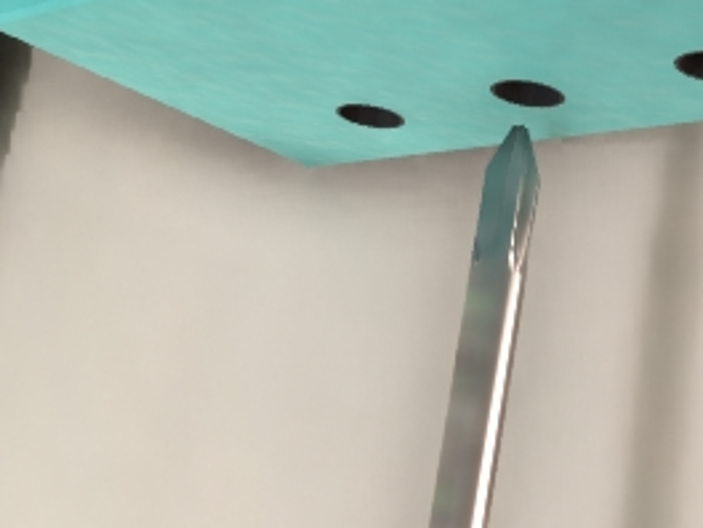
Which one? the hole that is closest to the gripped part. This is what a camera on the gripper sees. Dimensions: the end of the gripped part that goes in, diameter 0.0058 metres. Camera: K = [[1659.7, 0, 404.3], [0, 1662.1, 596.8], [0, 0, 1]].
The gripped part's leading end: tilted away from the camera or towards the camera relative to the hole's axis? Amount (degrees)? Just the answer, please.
away, 5°
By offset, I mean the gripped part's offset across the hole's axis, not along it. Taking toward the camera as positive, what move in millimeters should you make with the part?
2 mm
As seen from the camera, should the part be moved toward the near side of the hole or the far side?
near
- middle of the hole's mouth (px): (527, 94)
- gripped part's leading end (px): (520, 127)
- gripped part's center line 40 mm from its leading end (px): (459, 512)
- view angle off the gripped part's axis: 67°
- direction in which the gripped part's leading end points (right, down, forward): [0.16, -0.98, 0.12]
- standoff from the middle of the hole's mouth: 3 mm
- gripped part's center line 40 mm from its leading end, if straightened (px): (460, 517)
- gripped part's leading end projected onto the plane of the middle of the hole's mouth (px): (525, 100)
